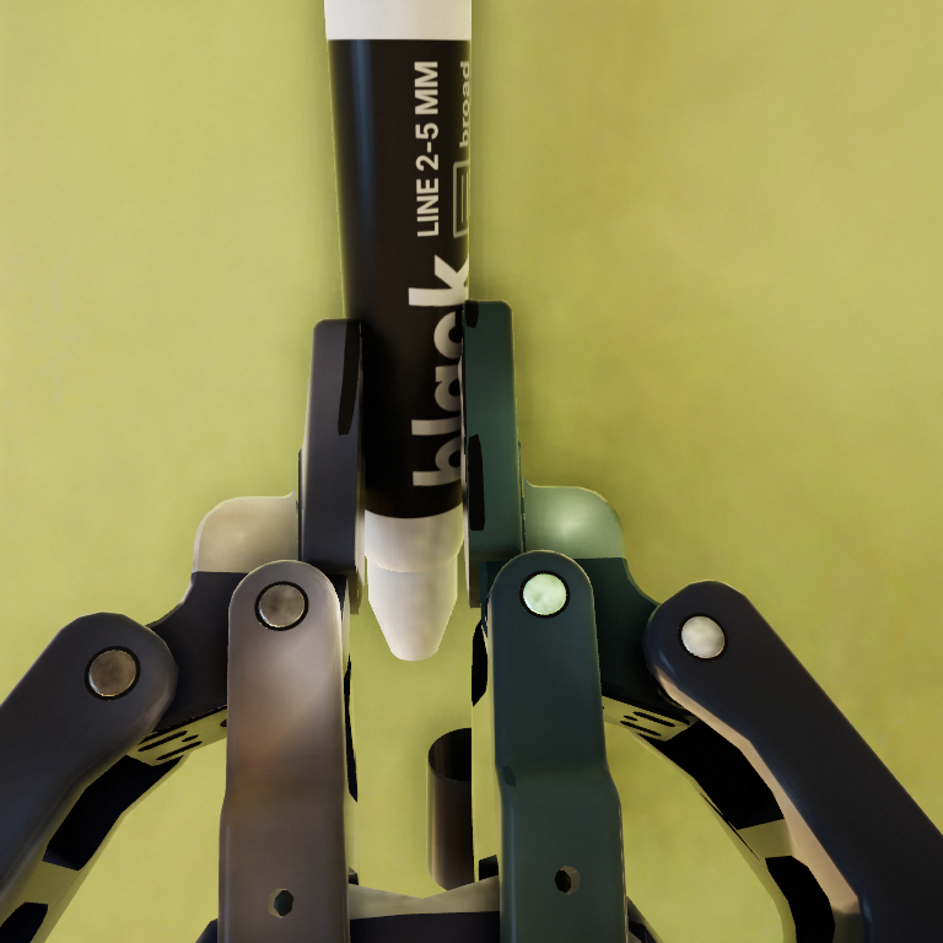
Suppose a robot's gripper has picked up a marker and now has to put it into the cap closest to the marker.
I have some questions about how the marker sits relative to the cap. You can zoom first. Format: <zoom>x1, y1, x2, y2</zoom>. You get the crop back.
<zoom>130, 360, 630, 860</zoom>
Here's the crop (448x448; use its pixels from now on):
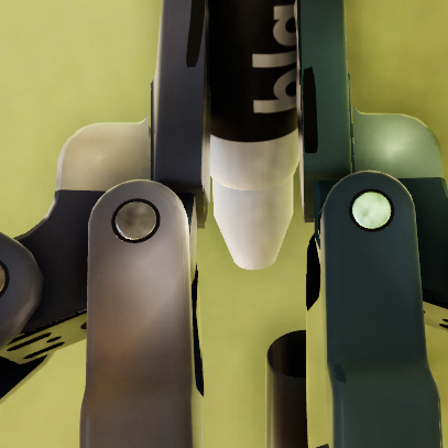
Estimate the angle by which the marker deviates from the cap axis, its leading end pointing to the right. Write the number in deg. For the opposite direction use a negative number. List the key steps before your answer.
Leading end at (254, 257)
30 mm back along its center line: (251, 111)
If it were straight, that would be at (240, 108)
The difference has a component of 10.8 px to the right
At about 5.79 px/mm, that's 10.8 / 5.79 = 1.9 mm
Its tail end leans asin(1.9 / 30) = 4° that way, so its leading end points to the left
Answer: -4
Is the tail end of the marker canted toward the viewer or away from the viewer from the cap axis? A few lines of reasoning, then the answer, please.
If it were straight, the marker would be seen about 59° from end-on
It's seen about 55° from end-on
Its tail end leans 59 - 55 = 4° toward the viewer, so its leading end points away from the viewer
Answer: Toward
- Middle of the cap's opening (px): (304, 353)
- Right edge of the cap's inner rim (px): (341, 350)
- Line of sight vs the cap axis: 52 deg
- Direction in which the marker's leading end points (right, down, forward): [-0.01, 0.91, 0.41]
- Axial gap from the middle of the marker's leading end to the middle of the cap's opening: 22.9 mm
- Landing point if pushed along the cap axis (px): (264, 357)
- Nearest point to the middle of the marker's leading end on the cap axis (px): (296, 253)
